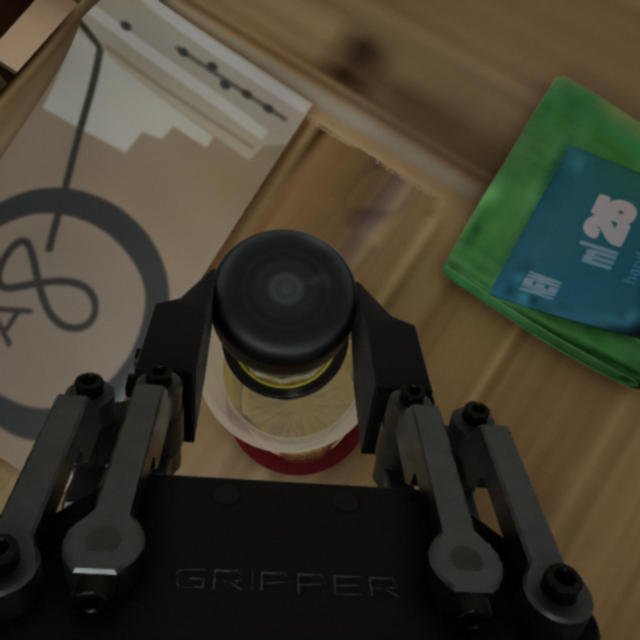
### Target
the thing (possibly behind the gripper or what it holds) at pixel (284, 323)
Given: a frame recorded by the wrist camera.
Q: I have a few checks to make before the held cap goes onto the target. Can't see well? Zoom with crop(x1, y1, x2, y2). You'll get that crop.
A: crop(170, 220, 370, 420)
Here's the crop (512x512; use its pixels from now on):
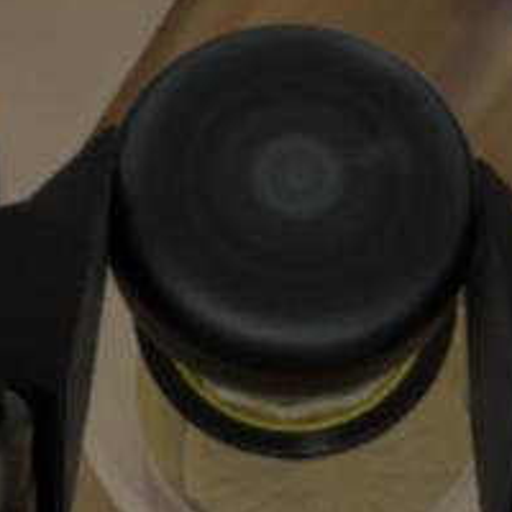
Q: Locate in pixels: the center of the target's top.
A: [294, 263]
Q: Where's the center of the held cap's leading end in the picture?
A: [289, 226]
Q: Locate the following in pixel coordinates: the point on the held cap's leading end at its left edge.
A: [104, 218]
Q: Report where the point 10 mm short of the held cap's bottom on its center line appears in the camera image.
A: [295, 189]
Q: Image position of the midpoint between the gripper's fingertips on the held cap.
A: [294, 160]
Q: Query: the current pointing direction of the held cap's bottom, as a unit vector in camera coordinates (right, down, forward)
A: [-0.11, 0.38, 0.92]
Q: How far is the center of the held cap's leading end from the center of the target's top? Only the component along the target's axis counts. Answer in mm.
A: Hard to tell from nearly end-on: about 11 to 33 mm. A side view would settle it.
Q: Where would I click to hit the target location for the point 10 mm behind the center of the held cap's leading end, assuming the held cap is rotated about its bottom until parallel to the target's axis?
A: [285, 203]
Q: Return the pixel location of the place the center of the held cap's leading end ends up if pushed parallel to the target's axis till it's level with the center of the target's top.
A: [295, 260]
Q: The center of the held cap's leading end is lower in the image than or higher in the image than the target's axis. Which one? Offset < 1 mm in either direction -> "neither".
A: neither
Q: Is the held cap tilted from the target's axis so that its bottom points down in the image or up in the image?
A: Down
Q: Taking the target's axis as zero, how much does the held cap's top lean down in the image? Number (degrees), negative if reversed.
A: -9
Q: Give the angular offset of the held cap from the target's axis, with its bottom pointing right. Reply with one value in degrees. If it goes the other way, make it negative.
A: -6
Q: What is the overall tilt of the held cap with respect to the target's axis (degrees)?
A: 11°
